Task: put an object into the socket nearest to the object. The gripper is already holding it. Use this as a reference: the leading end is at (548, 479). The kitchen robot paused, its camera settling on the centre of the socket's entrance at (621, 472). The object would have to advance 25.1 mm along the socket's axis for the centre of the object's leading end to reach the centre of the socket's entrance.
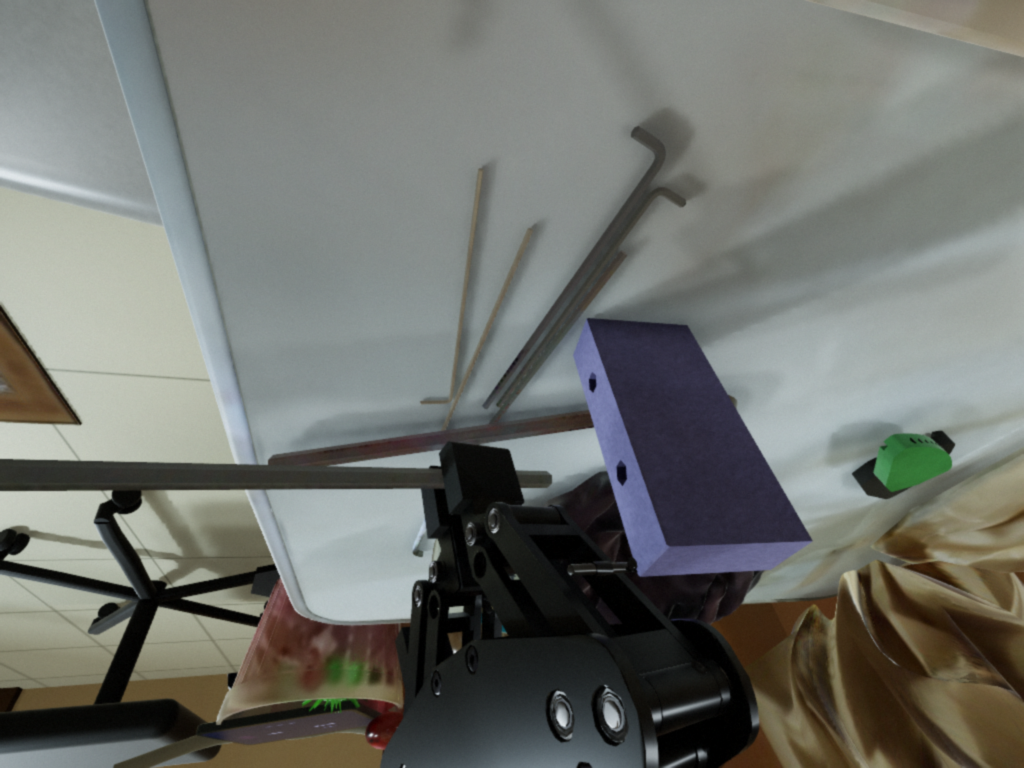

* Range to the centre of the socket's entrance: 15.6 cm
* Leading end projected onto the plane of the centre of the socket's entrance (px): (622, 479)
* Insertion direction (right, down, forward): [0.98, 0.04, 0.20]
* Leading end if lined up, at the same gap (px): (547, 472)

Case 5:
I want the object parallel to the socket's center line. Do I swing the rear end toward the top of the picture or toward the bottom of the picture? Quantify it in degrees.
Down, 1°
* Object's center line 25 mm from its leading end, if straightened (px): (468, 479)

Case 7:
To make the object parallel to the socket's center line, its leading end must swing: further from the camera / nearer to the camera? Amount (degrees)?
Nearer, 24°
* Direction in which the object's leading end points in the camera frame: [0.80, 0.13, 0.58]
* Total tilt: 24°
